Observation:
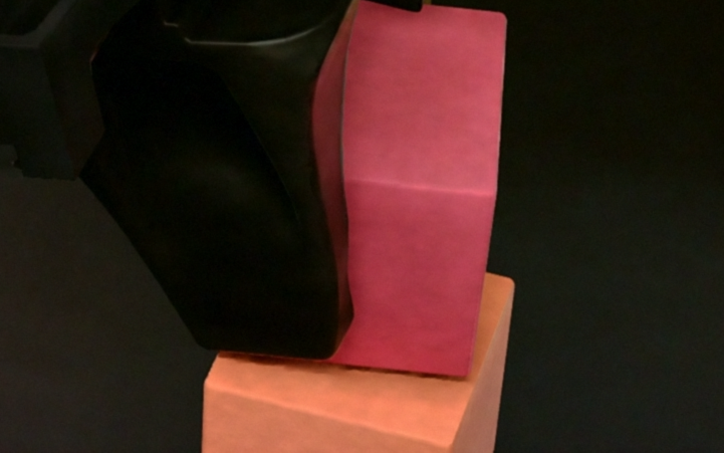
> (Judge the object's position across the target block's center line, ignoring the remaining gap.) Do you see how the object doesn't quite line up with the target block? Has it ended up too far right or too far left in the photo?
It's ended up too far left.
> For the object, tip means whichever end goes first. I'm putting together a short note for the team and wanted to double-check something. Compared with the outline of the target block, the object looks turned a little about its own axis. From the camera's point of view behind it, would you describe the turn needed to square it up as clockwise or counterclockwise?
Clockwise
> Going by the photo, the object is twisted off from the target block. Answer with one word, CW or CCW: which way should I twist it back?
CW
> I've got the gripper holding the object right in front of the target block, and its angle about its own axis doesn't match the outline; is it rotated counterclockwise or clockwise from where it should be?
It's rotated 10.7° counterclockwise from where it should be.
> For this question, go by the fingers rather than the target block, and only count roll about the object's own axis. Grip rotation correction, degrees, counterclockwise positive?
-11.4°
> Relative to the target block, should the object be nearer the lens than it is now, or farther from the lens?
Nearer
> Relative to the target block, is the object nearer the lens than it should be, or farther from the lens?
Farther
